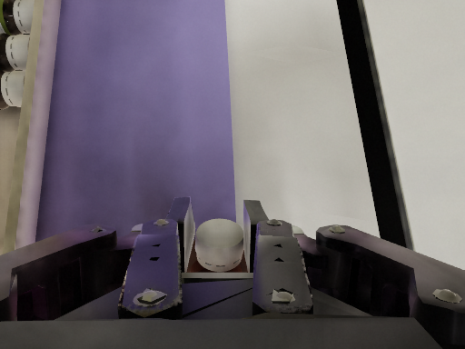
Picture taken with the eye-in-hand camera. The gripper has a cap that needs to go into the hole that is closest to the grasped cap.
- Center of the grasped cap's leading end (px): x=219, y=255
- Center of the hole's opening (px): x=216, y=271
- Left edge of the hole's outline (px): x=190, y=271
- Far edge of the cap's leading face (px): x=219, y=241
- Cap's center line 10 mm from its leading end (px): x=219, y=238
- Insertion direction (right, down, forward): [-0.04, 0.85, 0.53]
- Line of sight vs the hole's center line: 45°
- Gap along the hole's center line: 2.6 mm
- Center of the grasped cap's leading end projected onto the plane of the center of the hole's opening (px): x=219, y=260
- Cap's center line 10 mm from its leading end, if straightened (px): x=219, y=239
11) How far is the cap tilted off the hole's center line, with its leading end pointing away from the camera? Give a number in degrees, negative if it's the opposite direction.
-1
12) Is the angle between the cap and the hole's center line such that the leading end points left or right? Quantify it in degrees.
0°
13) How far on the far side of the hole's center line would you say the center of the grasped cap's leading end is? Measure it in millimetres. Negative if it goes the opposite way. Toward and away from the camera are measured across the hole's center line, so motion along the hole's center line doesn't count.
7.3
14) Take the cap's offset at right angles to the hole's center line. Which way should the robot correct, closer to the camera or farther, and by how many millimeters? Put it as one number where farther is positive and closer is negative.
-7.3 mm
